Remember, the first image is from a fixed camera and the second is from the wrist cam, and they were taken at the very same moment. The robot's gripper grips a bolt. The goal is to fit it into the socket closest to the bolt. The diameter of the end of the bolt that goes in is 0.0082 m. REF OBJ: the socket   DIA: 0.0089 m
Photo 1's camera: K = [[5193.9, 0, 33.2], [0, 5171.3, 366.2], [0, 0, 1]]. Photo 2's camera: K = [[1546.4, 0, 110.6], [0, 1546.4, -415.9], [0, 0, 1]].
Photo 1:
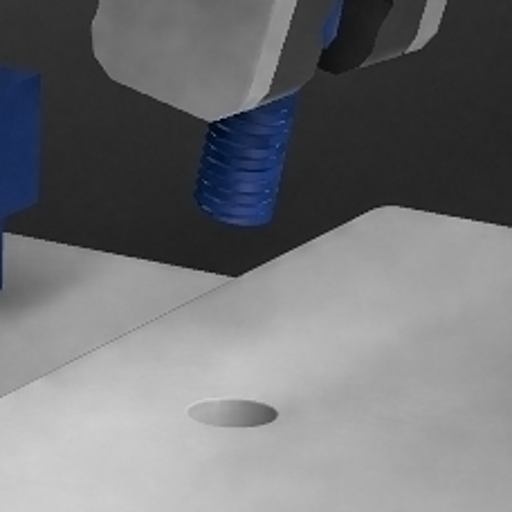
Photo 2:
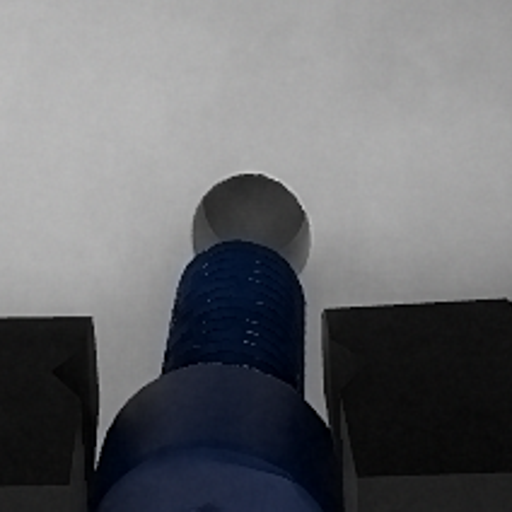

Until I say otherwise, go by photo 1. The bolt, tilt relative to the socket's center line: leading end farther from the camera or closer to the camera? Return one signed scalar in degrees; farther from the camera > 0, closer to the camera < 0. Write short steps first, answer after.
If it were straight, the bolt would be seen about 73° from end-on
It's seen about 67° from end-on
Its back end leans 73 - 67 = 6° closer to the camera, so its leading end points farther from the camera
Final answer: 6
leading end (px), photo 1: [232, 207]
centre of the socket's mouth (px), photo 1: [232, 411]
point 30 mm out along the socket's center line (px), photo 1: [241, 128]
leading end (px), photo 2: [240, 300]
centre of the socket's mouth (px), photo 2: [251, 235]
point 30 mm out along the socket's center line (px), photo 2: [240, 348]
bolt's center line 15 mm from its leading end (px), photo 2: [228, 429]
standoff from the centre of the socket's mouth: 21.7 mm
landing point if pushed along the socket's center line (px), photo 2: [248, 227]
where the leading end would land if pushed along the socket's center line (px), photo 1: [225, 411]
